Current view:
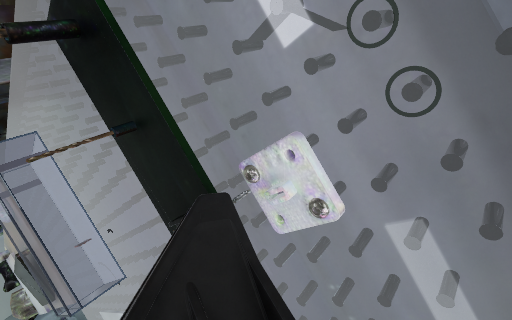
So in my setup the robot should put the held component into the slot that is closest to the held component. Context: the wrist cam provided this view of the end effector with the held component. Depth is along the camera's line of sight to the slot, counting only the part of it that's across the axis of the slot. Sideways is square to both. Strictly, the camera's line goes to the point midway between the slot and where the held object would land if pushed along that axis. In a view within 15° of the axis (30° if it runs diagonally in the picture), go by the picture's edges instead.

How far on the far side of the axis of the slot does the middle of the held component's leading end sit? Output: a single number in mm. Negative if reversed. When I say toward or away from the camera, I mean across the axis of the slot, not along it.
1.6
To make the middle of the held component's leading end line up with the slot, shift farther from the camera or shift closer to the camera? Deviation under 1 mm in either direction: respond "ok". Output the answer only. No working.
Closer
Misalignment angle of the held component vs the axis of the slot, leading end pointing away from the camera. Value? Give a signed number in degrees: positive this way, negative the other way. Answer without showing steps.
0
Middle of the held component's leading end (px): [249, 190]
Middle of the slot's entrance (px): [276, 196]
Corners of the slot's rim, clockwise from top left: [267, 196], [282, 190], [285, 195], [270, 201]
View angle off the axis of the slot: 47°
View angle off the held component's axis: 50°
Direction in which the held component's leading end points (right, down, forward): [0.61, -0.37, 0.70]
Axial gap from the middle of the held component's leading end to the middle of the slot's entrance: 8.9 mm
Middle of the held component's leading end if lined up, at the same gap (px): [263, 206]
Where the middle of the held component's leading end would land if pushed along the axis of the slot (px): [261, 181]
